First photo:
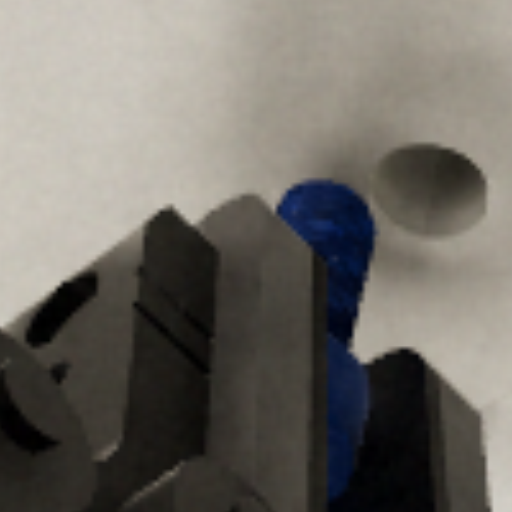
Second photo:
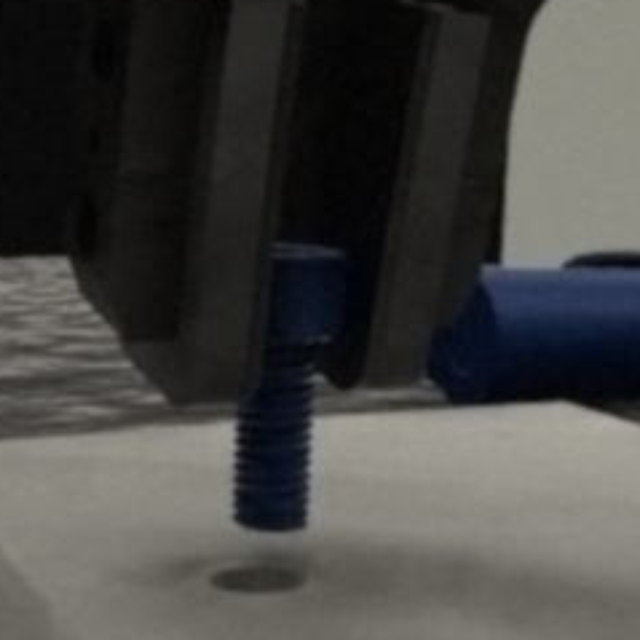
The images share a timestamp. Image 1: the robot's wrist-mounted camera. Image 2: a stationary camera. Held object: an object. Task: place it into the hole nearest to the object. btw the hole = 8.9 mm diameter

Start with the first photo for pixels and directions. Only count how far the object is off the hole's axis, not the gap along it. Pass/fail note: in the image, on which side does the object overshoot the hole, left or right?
Left
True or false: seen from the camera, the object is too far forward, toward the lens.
False
